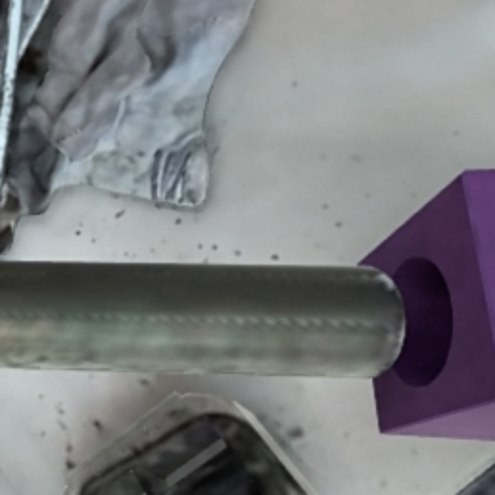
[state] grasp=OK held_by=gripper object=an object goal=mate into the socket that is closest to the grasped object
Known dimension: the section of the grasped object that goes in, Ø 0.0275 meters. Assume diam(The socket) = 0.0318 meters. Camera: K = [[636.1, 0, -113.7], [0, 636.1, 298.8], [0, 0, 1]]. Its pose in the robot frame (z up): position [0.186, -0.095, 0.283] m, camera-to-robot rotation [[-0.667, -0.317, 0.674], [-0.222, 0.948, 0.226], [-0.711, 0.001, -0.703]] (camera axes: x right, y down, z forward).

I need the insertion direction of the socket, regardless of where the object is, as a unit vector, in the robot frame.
[-0.83, -0.26, -0.50]
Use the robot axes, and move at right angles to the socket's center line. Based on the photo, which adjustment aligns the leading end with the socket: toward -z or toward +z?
-z
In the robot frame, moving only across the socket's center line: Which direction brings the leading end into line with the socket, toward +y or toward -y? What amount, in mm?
0.0 mm
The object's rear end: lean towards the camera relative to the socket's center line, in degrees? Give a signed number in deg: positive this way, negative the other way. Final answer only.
11
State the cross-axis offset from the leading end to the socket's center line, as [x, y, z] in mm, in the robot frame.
[1.0, 0.0, -1.6]
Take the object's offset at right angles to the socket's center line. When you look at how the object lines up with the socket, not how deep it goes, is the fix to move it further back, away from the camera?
Yes
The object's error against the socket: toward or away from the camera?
Toward
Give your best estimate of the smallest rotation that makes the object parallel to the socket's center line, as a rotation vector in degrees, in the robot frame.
[-4, 11, 0]
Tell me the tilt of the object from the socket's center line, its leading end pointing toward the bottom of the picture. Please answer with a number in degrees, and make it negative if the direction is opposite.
0
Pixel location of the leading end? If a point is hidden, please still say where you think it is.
(364, 322)
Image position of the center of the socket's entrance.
(414, 321)
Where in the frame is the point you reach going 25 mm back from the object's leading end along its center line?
(258, 320)
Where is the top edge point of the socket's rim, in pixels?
(414, 256)
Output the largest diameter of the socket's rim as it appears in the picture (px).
131
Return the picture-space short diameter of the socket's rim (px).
70
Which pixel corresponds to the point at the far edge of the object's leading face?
(329, 321)
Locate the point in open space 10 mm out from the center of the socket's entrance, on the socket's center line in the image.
(366, 320)
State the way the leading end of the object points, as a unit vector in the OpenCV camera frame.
[1.00, 0.02, -0.07]
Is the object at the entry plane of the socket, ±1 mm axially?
no
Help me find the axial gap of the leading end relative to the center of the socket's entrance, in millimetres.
11.1
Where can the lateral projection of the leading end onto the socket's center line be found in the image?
(361, 320)
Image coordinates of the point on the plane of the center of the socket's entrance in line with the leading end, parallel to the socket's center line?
(418, 323)
